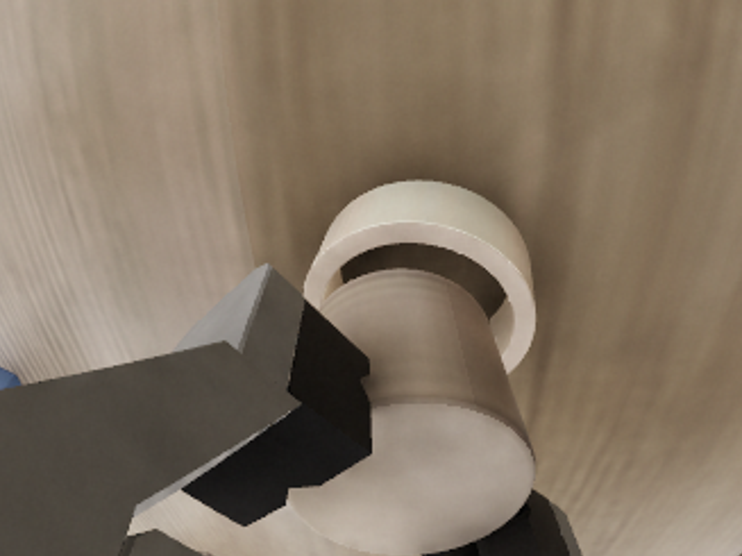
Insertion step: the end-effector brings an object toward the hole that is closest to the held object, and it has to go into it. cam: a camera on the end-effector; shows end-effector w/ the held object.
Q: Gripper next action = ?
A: Tilt the object's tail end 9 deg to the left and 10 deg further from the camera, pivoting on its leading end. Move the object 2 mm to the right. Then push it straight in.
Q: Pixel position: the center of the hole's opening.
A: [415, 324]
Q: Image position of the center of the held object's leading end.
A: [399, 348]
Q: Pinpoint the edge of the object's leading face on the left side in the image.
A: [307, 338]
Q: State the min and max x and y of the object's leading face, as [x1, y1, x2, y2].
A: [307, 266, 490, 415]
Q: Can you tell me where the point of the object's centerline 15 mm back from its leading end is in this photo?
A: [404, 413]
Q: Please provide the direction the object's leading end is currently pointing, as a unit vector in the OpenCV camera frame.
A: [-0.10, -0.38, 0.92]
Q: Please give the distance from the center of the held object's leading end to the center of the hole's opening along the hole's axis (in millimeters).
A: 7
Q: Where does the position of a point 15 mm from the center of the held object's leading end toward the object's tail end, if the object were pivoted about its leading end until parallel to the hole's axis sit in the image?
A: [385, 423]
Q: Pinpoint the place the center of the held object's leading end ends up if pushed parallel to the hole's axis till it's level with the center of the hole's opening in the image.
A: [405, 319]
